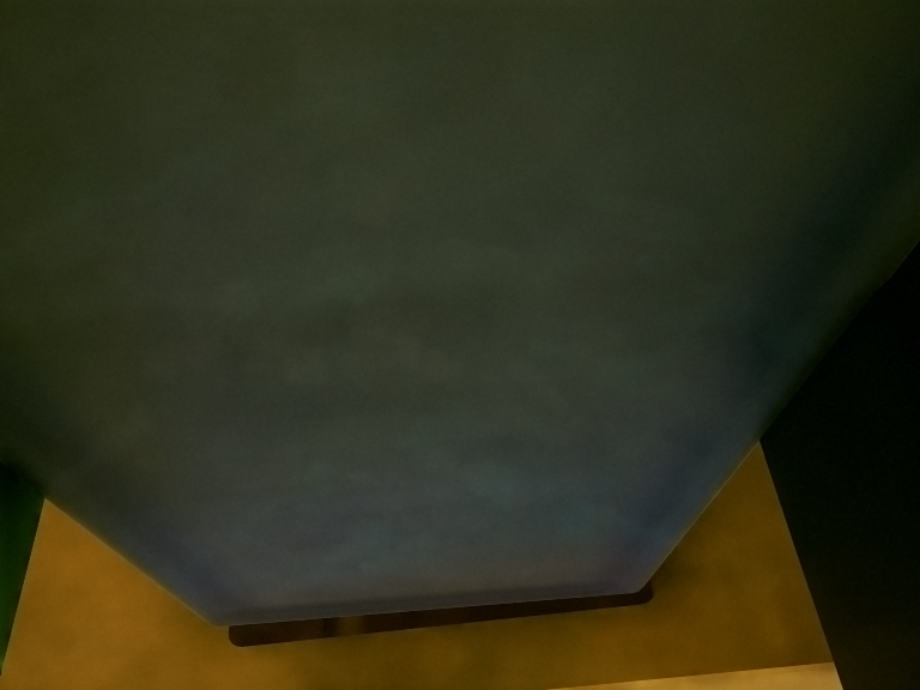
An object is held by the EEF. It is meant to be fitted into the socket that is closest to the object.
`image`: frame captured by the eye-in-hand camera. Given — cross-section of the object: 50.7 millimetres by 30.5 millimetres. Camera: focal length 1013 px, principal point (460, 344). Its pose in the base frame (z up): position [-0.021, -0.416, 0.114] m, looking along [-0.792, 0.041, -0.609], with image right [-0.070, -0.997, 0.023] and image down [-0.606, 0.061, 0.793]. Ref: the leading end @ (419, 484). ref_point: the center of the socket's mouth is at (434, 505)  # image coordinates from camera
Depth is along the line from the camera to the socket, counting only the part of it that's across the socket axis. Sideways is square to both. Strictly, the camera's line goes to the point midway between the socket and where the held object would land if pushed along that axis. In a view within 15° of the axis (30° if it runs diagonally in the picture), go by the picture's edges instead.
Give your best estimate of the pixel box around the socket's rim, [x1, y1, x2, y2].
[226, 374, 658, 648]
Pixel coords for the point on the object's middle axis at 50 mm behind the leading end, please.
(395, 289)
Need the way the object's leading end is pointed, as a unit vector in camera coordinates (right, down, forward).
[0.00, 0.42, 0.91]
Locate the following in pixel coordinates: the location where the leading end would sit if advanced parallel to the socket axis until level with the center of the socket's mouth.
(434, 518)
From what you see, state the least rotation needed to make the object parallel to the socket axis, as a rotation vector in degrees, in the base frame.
[-2, 13, 11]
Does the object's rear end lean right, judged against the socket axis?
Yes
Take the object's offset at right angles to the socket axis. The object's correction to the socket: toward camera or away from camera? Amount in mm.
Away from camera, 2 mm.
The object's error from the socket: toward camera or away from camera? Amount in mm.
Toward camera, 2 mm.
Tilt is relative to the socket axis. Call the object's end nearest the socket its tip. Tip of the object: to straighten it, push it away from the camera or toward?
Toward
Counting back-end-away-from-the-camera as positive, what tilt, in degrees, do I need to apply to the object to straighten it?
16 degrees
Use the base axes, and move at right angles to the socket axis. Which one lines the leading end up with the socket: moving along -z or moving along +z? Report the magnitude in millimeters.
-z, 2 mm
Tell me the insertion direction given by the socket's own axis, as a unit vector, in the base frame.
[-0.99, -0.13, 0.00]
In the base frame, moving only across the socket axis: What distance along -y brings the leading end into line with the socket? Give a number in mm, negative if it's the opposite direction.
0
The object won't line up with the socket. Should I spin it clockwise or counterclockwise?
Spin it 2° clockwise.
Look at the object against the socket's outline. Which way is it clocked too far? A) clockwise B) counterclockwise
B
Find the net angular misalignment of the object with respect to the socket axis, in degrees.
17°
